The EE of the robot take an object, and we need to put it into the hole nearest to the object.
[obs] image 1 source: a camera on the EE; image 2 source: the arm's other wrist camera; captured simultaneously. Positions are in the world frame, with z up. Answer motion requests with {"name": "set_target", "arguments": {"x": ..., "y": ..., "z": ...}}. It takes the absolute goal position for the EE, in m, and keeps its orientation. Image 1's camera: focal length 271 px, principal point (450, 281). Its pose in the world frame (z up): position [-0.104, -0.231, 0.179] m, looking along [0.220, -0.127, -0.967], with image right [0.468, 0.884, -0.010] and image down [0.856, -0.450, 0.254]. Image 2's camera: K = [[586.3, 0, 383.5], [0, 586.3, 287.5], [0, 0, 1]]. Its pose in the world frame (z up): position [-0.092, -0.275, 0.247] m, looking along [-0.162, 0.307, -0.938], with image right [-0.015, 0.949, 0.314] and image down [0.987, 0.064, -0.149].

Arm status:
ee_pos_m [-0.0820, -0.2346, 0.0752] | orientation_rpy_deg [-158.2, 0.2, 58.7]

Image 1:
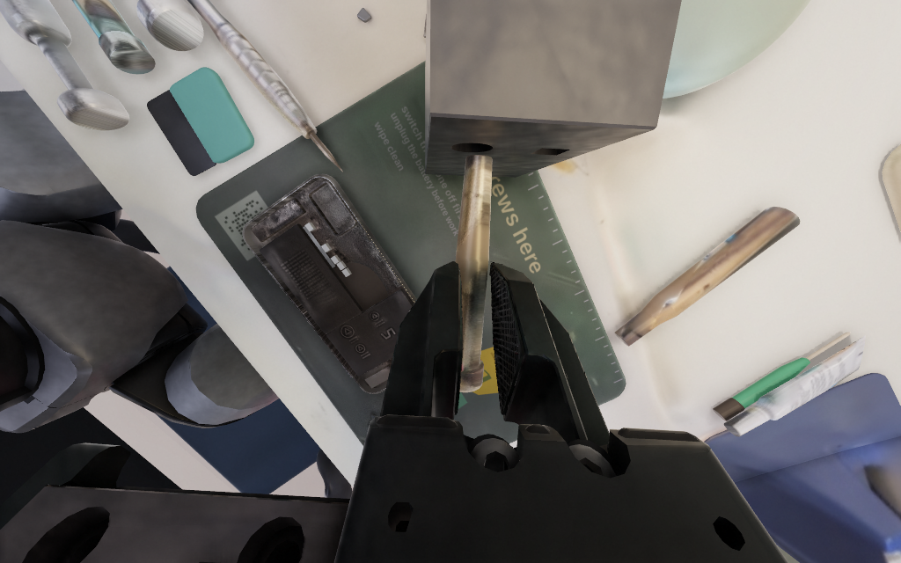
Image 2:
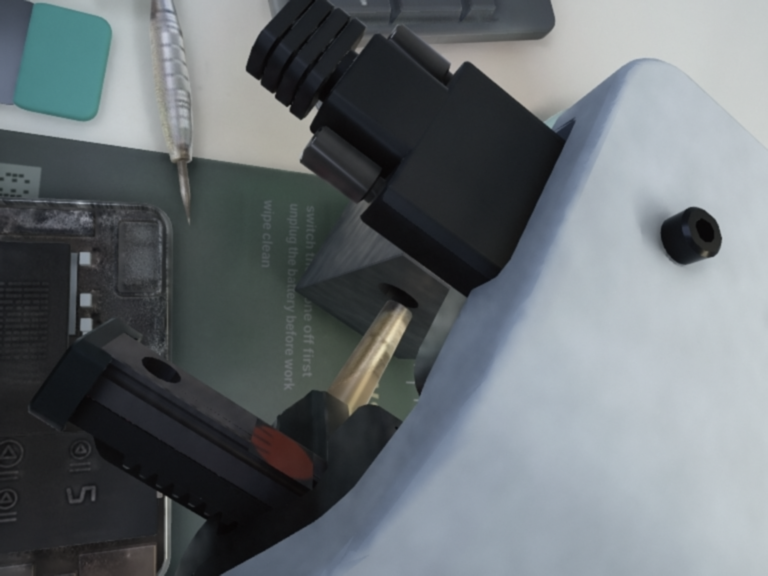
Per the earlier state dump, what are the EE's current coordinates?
[-0.0820, -0.2346, 0.0752]

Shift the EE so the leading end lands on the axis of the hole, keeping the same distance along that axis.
{"name": "set_target", "arguments": {"x": -0.0834, "y": -0.2370, "z": 0.0766}}

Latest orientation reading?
[-158.2, 0.2, 58.7]
